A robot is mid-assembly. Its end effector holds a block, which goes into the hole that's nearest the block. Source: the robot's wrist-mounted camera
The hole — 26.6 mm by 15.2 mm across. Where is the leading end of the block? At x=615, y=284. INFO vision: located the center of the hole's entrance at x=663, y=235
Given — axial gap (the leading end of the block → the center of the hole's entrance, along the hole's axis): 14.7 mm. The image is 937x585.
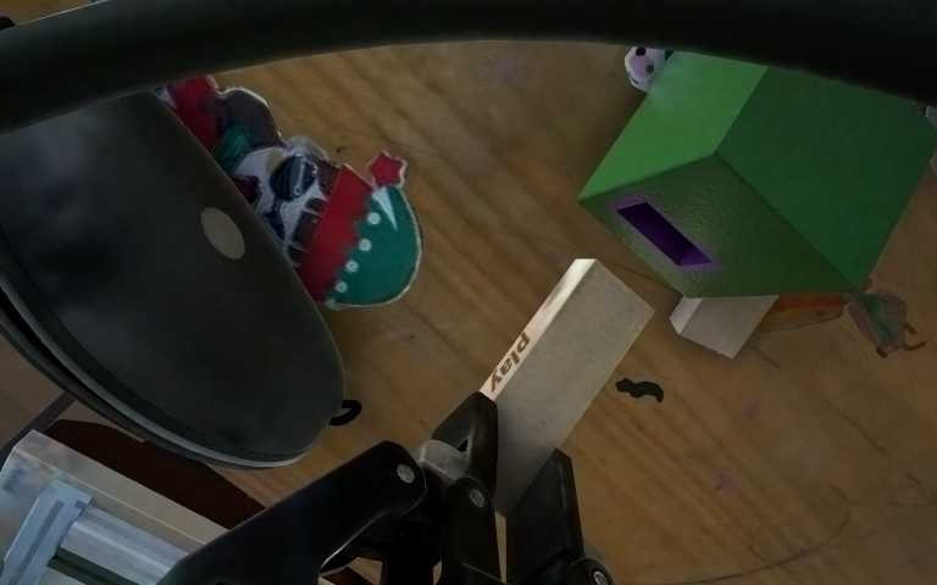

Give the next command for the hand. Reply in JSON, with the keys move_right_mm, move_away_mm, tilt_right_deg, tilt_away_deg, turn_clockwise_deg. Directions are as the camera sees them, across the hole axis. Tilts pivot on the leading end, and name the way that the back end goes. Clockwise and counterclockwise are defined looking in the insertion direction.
{"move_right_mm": 4.2, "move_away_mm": -13.9, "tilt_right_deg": 3, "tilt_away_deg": -5, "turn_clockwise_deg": 0}

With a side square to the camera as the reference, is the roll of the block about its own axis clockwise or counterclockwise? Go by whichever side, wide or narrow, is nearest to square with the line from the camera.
clockwise
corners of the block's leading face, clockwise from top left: x=575, y=258, x=596, y=257, x=656, y=310, x=632, y=307
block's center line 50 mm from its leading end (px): x=518, y=419
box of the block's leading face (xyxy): [575, 257, 656, 310]
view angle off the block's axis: 74.2°
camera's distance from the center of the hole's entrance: 19.0 cm
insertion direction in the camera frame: [0.56, -0.80, 0.22]
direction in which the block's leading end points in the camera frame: [0.60, -0.79, 0.13]
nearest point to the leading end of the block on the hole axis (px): x=637, y=276
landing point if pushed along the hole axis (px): x=639, y=245
